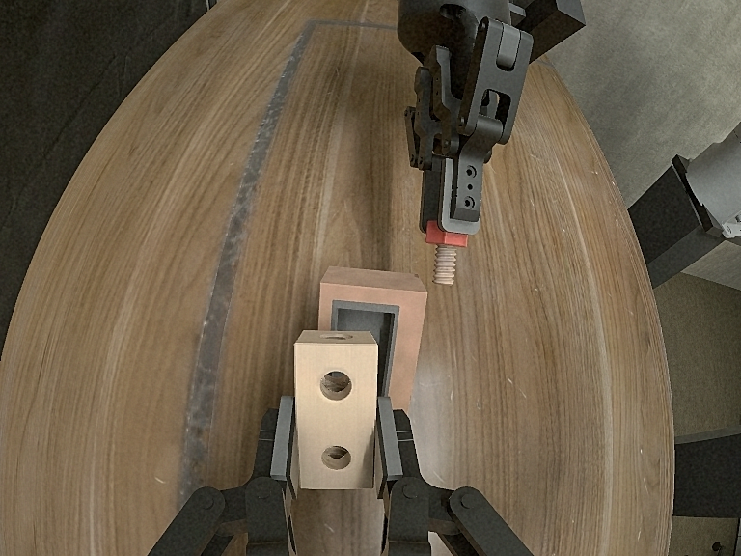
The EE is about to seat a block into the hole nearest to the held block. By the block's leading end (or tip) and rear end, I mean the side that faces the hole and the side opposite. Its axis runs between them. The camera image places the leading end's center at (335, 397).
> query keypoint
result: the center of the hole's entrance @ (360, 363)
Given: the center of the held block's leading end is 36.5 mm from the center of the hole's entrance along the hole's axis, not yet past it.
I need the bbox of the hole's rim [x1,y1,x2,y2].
[330, 307, 395, 411]
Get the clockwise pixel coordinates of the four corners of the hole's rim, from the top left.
(335, 307), (395, 313), (382, 411), (330, 407)
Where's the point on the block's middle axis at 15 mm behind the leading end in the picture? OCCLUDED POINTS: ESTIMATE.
(335, 409)
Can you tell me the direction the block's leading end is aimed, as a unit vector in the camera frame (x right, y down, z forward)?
[-0.10, 0.00, 1.00]
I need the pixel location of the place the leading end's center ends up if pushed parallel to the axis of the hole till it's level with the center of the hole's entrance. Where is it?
(342, 360)
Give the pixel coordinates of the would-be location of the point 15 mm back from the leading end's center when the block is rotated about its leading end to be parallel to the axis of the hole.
(332, 416)
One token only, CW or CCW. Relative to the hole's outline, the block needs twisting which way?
CW
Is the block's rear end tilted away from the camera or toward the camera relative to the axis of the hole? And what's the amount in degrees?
14° toward
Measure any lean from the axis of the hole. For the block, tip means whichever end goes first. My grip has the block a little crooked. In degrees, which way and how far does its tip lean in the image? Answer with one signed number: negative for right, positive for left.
4°
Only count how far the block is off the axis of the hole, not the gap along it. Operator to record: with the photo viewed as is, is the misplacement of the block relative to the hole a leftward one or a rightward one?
Leftward
